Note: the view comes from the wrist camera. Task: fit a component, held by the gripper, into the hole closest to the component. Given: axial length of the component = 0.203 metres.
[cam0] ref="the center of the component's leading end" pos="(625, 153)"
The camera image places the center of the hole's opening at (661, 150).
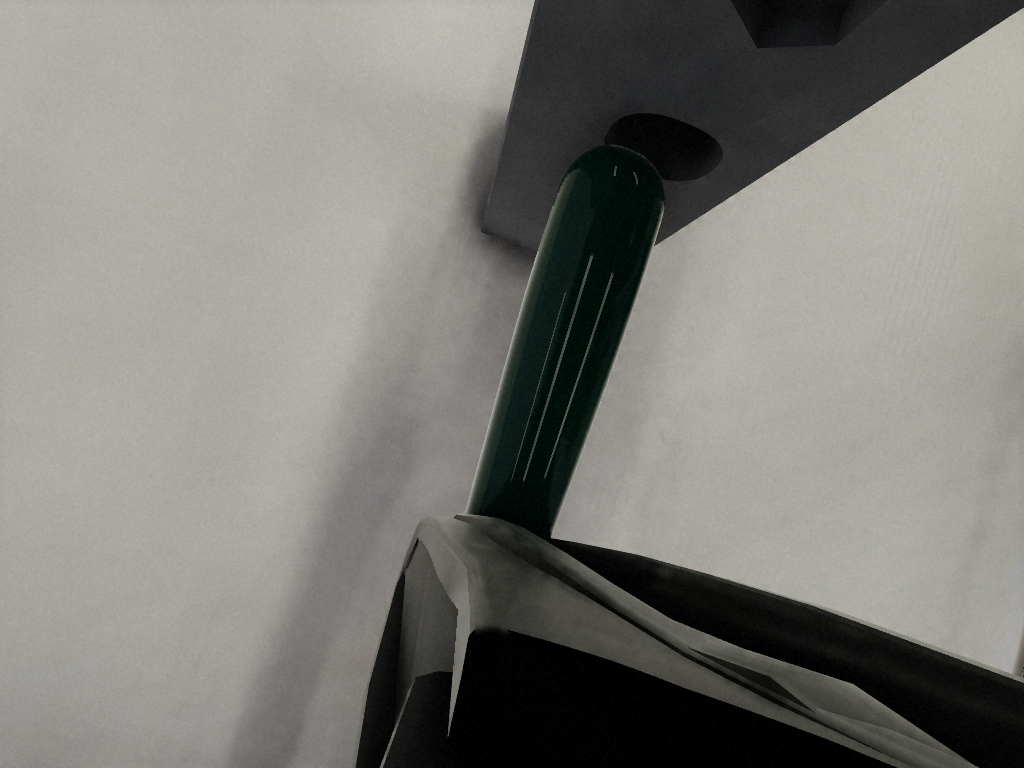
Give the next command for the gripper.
Swing the component's rear end 3° right and 3° towards the camera, pivoting on its leading end. Move the component 5 mm right and 2 mm away from the camera. Then slide it straight in.
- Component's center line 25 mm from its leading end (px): (572, 320)
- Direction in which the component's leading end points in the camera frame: [0.30, -0.95, -0.02]
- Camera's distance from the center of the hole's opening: 7.5 cm
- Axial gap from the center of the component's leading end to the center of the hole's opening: 3 mm
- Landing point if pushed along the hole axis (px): (630, 136)
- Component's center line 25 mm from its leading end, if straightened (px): (579, 320)
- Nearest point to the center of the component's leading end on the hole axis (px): (656, 167)
